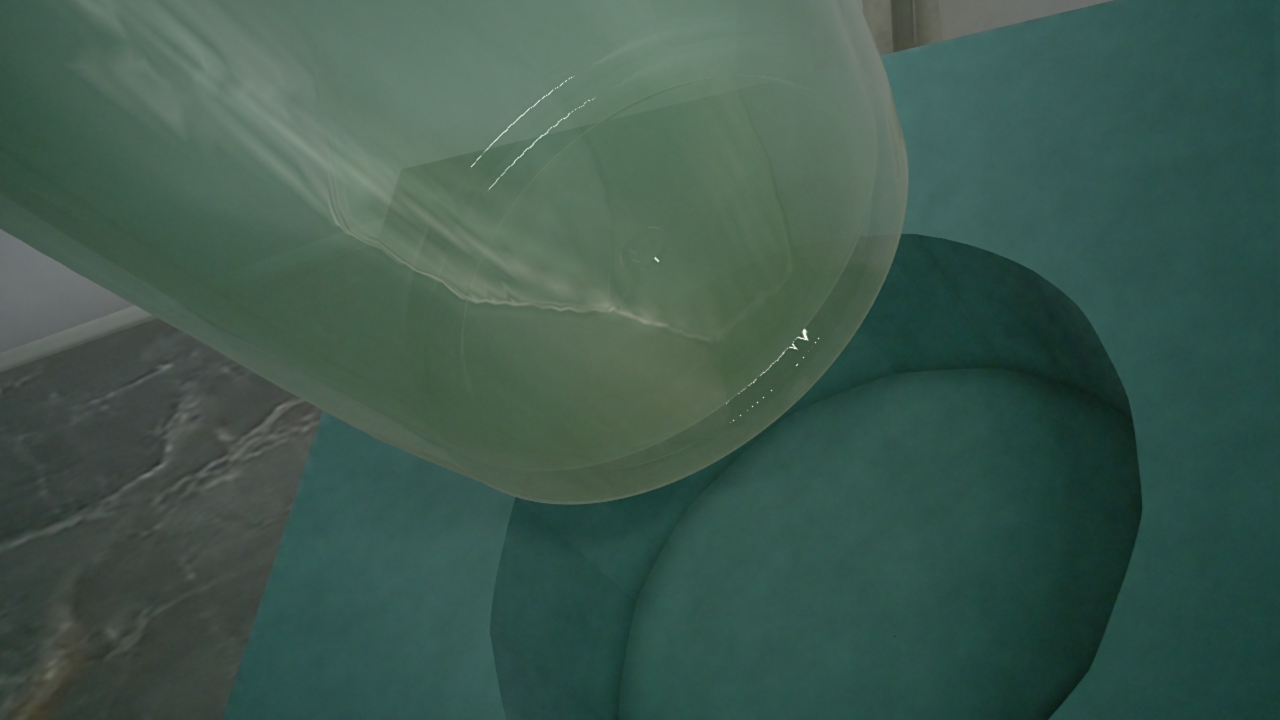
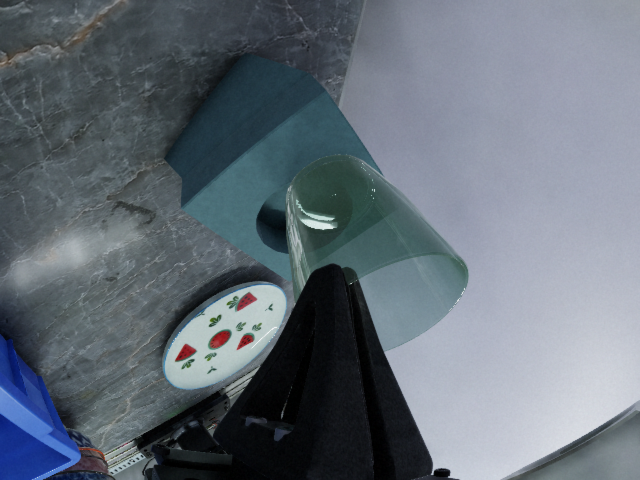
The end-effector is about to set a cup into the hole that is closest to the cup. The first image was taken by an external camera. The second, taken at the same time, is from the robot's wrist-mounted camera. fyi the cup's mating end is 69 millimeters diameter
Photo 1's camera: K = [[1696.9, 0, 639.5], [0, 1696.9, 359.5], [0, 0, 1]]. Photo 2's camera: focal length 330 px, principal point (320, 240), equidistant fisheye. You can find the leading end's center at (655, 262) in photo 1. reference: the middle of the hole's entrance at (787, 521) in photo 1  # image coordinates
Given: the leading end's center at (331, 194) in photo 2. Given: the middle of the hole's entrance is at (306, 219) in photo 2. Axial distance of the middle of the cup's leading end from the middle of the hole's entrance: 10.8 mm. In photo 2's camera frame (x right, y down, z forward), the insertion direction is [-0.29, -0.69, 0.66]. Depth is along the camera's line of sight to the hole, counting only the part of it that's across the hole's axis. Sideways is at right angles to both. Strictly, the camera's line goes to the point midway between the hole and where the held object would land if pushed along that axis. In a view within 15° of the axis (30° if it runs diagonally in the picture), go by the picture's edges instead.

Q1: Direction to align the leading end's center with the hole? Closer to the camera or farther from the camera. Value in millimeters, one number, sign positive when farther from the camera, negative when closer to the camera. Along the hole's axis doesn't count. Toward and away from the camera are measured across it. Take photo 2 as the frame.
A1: 21.2
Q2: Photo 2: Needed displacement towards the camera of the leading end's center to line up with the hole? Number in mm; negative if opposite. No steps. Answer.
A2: -21.2
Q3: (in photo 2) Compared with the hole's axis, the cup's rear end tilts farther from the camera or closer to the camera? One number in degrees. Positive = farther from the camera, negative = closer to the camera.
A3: -0.6
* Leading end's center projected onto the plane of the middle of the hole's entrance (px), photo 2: (326, 184)
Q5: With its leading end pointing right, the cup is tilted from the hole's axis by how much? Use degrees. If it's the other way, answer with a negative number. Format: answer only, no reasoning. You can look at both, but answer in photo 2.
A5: 1.0
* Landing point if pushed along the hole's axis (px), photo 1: (702, 317)
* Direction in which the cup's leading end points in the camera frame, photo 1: [0.51, 0.52, 0.69]
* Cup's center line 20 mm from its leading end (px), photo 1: (554, 150)
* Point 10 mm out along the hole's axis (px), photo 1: (742, 472)
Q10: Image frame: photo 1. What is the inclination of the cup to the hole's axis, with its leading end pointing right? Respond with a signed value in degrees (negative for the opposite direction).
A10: 1.2
